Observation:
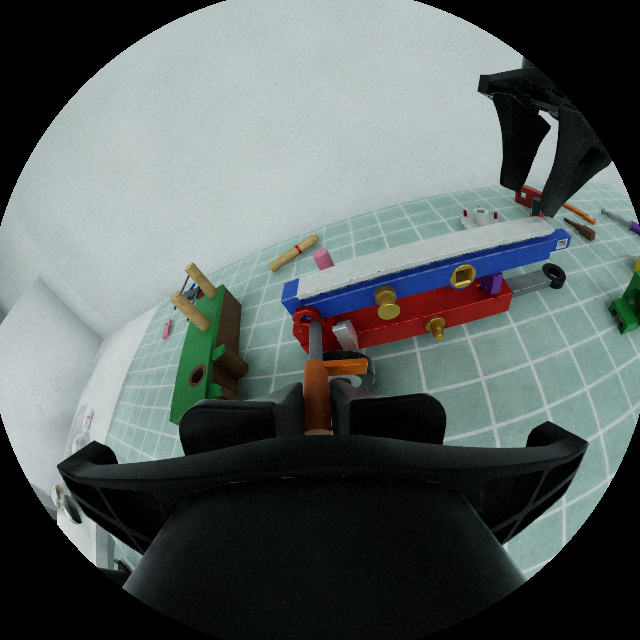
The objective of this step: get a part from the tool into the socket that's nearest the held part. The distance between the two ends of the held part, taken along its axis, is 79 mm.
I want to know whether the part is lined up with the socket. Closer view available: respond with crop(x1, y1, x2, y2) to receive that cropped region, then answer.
crop(260, 280, 360, 380)
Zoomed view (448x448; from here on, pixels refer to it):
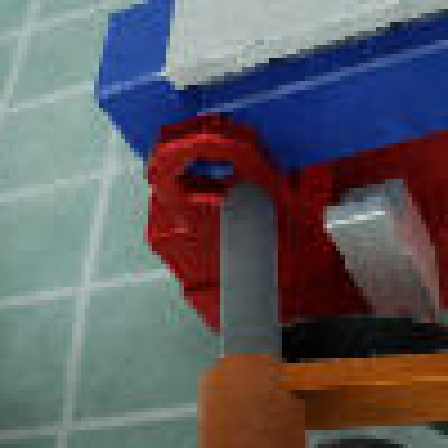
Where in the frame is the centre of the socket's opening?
(209, 181)
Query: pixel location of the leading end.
(246, 190)
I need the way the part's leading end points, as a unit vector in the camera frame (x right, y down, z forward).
[-0.03, -0.66, 0.75]
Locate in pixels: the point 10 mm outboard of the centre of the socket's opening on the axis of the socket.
(205, 232)
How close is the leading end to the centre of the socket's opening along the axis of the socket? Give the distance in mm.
2 mm
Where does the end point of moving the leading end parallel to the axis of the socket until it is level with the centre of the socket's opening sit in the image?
(247, 183)
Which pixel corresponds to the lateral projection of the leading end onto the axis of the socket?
(208, 189)
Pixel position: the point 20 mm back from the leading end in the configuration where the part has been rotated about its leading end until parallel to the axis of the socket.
(240, 298)
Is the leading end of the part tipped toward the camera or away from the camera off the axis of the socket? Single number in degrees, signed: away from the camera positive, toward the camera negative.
8.1
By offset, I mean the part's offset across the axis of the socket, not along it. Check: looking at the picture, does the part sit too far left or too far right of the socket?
Too far right
